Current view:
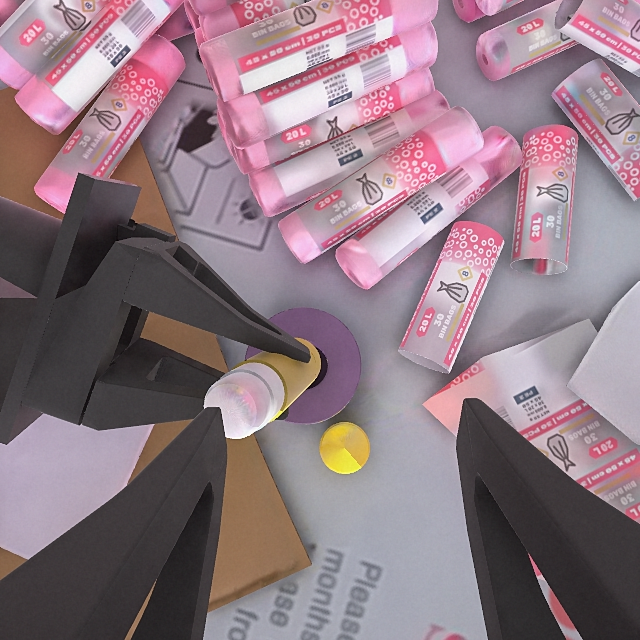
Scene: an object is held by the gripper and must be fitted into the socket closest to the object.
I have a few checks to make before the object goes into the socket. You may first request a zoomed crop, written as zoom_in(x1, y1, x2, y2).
zoom_in(180, 220, 350, 390)
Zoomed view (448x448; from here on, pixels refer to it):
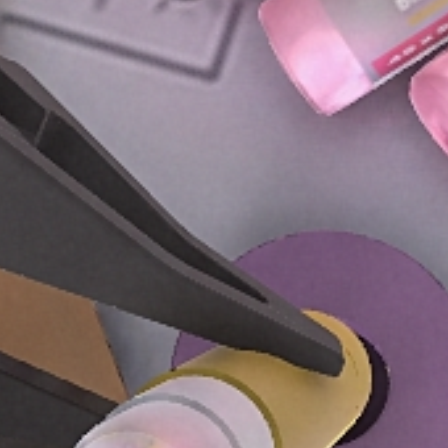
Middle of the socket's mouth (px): [323, 381]
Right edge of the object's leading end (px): [372, 376]
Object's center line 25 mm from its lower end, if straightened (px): [297, 358]
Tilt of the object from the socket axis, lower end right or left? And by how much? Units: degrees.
9° right
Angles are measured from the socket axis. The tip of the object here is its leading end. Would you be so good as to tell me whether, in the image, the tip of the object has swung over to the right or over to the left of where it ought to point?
It has swung 9° over to the right.
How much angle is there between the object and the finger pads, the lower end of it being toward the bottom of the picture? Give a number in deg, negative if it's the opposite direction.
0
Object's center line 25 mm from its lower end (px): [273, 399]
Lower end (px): [307, 374]
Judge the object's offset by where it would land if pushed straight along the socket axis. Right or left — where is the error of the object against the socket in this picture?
Left
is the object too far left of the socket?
yes
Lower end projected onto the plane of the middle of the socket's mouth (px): [313, 385]
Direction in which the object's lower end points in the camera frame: [0.19, -0.09, 0.98]
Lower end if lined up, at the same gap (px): [317, 370]
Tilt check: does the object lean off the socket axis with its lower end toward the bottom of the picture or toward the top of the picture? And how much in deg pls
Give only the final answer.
16° up
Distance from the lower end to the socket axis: 2.1 mm
